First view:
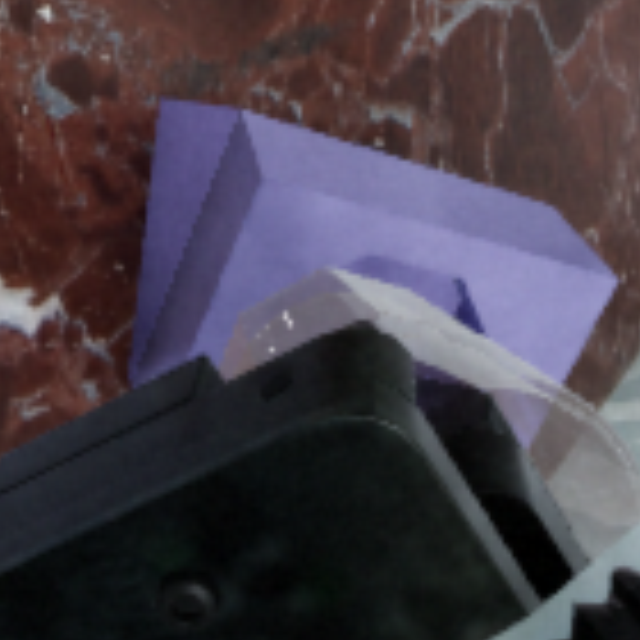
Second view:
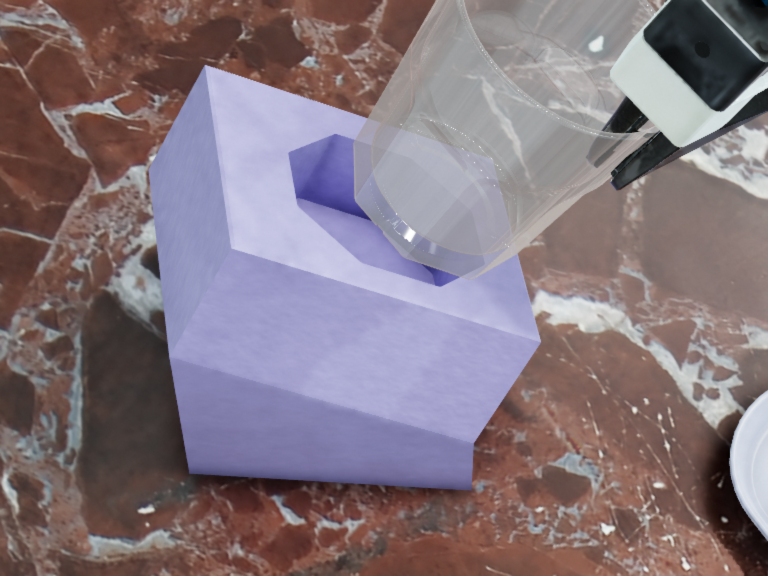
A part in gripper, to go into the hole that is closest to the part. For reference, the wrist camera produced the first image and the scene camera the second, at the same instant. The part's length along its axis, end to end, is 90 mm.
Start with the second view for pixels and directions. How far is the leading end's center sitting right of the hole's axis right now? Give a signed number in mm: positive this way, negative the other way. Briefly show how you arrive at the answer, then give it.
Leading end at (432, 201), hole at (386, 208)
Gap along the axis ≈ 7.6 mm
Pushed straight in, it lands at (422, 218)
Its miss has a component of 35.4 px right
Scale that way ≈ 2.99 px/mm
Offset = 35.4 / 2.99 = 11.8 mm
Answer: 11.8
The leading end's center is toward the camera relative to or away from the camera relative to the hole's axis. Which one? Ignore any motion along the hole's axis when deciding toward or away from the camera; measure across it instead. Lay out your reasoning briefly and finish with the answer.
The second view: leading end at (432, 201), hole at (386, 208)
The first view: leading end at (327, 381), hole at (367, 371)
Let g be the gap along the axis, d the offset away from the second view's camera, and s the offset to the right in the second view
s ≈ 11.8 mm
In the second view it looks 10.0 mm out along the axis: 0.86 g + 0.51 d = 10.0
In the first view it looks -11.1 mm across the axis (right is positive): -0.92 d - 0.39 s = -11.1
Solving: g = 7.4 mm, d = 7.1 mm
Answer: Away
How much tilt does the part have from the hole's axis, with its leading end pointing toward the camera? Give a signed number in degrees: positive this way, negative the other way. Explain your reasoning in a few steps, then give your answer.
If it were straight, the part would be seen about 60° from end-on
It's seen about 50° from end-on
Its back end leans 60 - 50 = 10° toward the camera, so its leading end points away from the camera
Answer: -10
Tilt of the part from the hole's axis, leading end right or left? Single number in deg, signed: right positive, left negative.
-6
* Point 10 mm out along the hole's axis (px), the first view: (376, 393)
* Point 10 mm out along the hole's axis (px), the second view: (400, 186)
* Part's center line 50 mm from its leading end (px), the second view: (508, 109)
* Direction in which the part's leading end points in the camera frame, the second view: [-0.47, 0.57, 0.67]
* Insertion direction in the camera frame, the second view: [-0.45, 0.72, 0.53]
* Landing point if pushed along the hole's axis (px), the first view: (322, 365)
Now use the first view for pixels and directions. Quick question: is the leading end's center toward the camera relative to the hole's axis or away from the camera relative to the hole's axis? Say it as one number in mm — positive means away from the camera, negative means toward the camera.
-7.8
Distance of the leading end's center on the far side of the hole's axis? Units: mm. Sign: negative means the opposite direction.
-7.8
